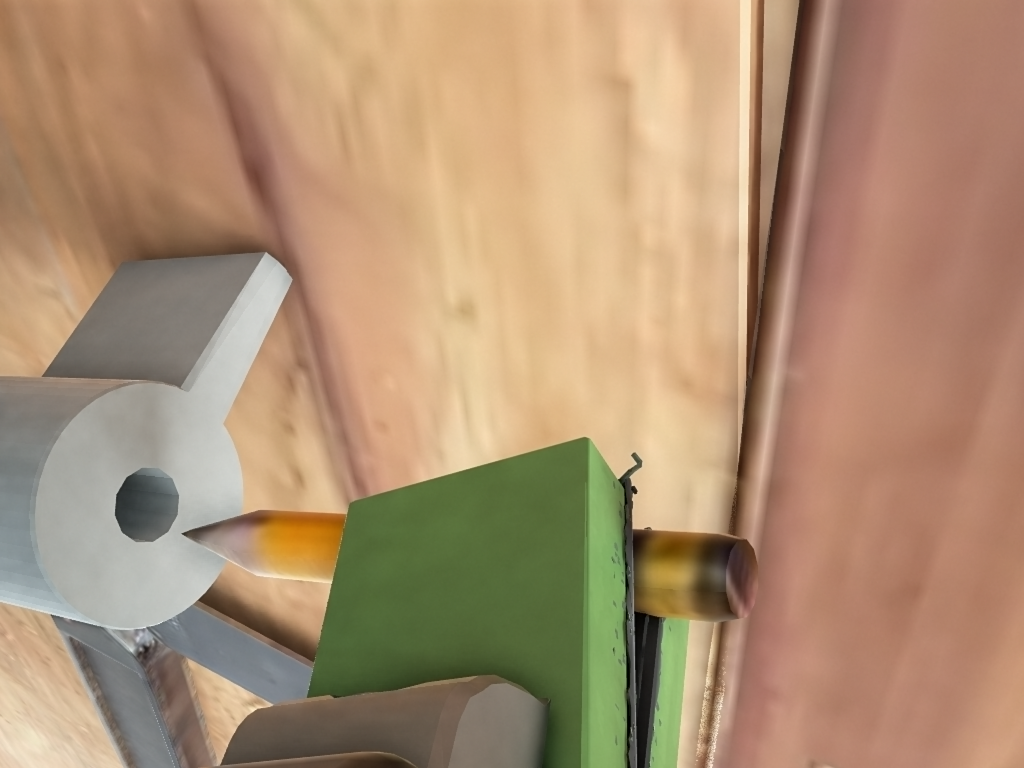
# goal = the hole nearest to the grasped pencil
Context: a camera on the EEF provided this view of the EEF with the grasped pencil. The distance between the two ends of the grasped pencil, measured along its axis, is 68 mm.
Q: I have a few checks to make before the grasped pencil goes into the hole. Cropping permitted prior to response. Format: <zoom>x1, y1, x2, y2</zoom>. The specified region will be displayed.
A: <zoom>20, 370, 360, 710</zoom>
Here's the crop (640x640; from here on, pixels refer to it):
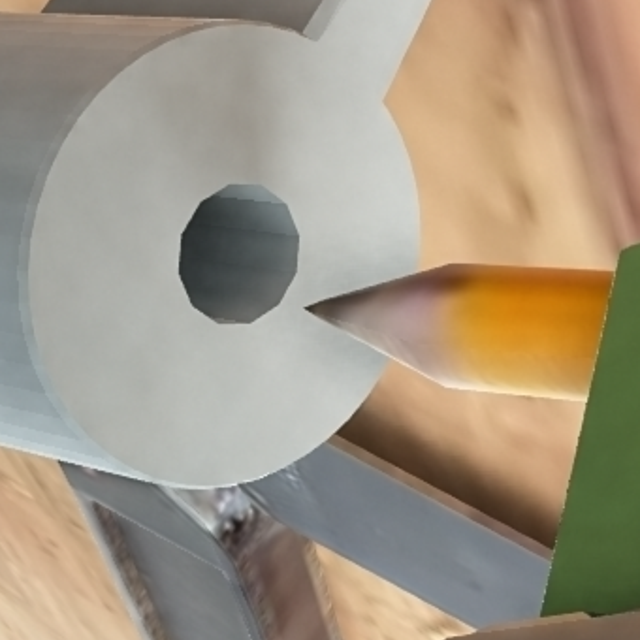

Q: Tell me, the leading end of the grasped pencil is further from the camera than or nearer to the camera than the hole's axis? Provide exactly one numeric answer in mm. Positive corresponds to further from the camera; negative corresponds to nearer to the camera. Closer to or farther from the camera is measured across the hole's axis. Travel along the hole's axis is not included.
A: 2.0

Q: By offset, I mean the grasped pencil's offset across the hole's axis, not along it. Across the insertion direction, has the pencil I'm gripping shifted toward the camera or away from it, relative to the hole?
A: It has shifted away from the camera.

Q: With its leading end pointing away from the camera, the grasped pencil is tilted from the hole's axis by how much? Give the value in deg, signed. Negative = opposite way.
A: -2

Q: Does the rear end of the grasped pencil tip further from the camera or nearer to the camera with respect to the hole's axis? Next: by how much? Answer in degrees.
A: 2 deg further
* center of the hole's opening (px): (240, 254)
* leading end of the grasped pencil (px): (303, 308)
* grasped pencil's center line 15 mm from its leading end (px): (480, 321)
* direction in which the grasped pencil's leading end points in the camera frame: [-0.82, 0.02, 0.57]
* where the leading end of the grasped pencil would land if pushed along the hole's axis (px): (259, 301)
